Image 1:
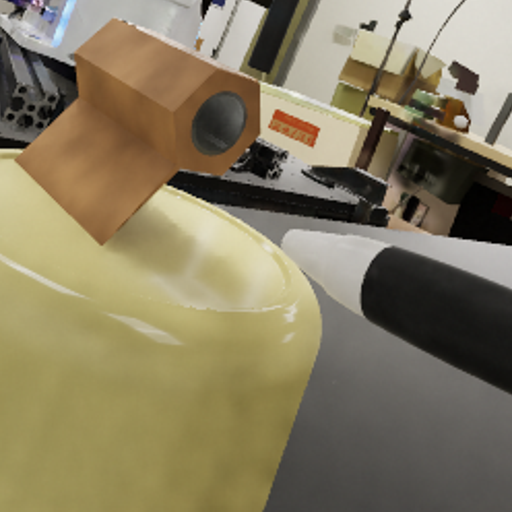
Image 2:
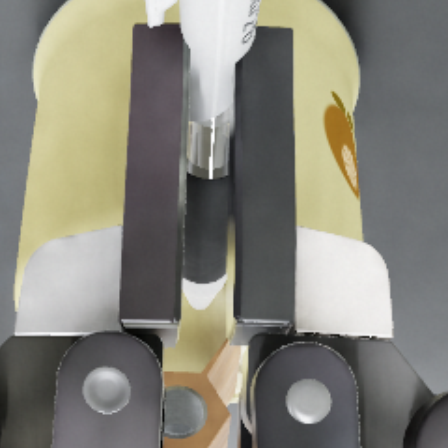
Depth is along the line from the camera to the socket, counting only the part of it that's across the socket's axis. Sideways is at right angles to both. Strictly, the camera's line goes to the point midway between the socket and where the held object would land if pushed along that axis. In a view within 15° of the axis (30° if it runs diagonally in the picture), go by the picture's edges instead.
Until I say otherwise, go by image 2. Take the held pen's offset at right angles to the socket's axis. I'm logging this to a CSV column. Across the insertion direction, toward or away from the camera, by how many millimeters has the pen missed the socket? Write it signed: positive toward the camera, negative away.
-9.8
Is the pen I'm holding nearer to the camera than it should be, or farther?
It's farther than it should be.
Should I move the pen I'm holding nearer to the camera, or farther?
I should move it nearer.
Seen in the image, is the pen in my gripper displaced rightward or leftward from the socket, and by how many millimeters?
Rightward, 3.7 mm
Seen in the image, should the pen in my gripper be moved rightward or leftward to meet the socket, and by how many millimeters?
Leftward, 3.7 mm
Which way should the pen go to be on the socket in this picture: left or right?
left
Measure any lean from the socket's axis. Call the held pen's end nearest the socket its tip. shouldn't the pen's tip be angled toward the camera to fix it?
yes
